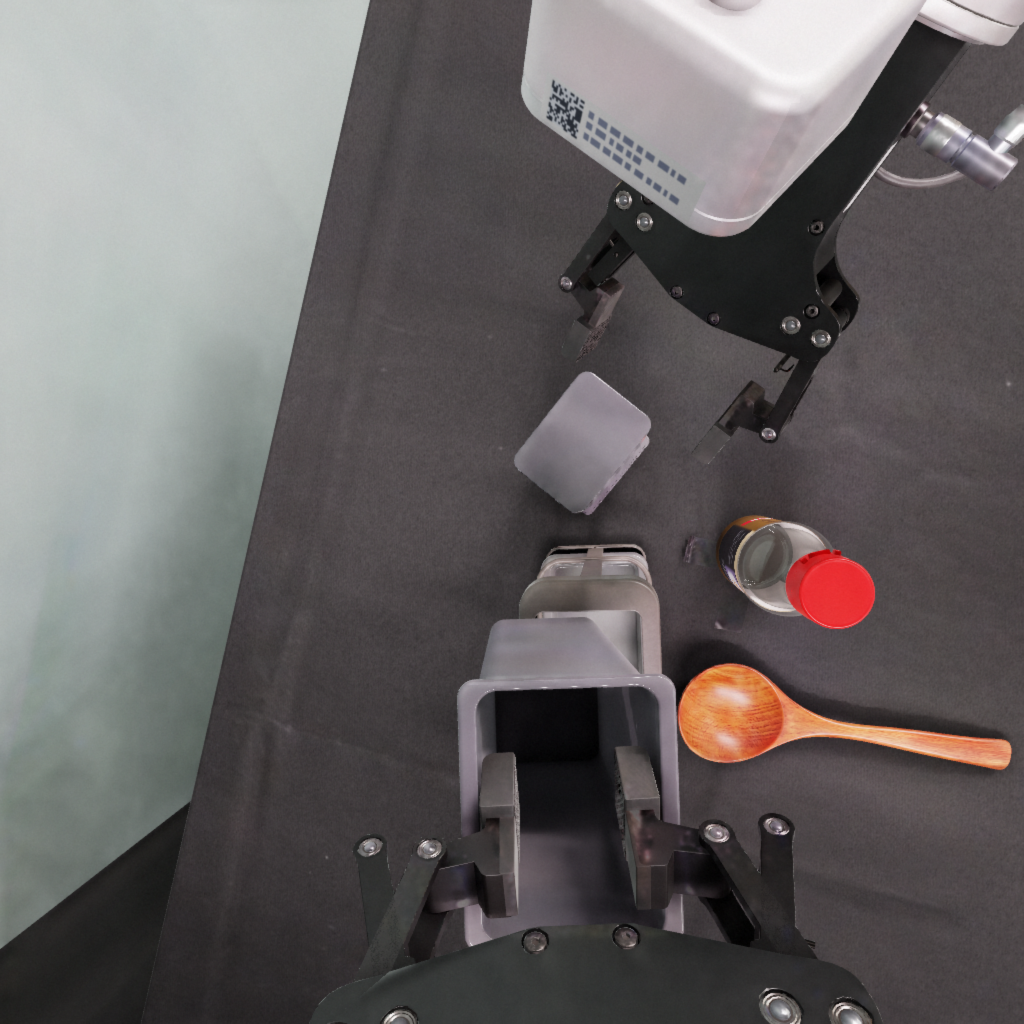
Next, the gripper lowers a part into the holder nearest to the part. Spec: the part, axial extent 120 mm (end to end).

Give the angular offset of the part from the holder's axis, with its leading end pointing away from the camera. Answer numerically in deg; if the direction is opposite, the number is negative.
5
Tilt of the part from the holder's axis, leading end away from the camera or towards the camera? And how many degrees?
5° away
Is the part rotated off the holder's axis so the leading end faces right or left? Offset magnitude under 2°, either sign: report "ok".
Left
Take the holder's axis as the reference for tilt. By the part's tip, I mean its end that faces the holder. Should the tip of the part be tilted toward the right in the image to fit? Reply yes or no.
yes
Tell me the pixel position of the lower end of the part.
(545, 690)
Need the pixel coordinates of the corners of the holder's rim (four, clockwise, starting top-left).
(533, 611), (641, 610), (647, 755), (539, 754)
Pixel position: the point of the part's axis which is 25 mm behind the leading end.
(549, 706)
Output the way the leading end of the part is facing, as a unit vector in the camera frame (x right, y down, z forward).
[0.00, 0.01, 1.00]
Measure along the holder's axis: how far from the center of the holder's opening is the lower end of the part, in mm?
20.1 mm
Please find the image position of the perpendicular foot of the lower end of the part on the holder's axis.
(588, 697)
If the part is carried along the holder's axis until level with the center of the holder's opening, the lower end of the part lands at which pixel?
(550, 676)
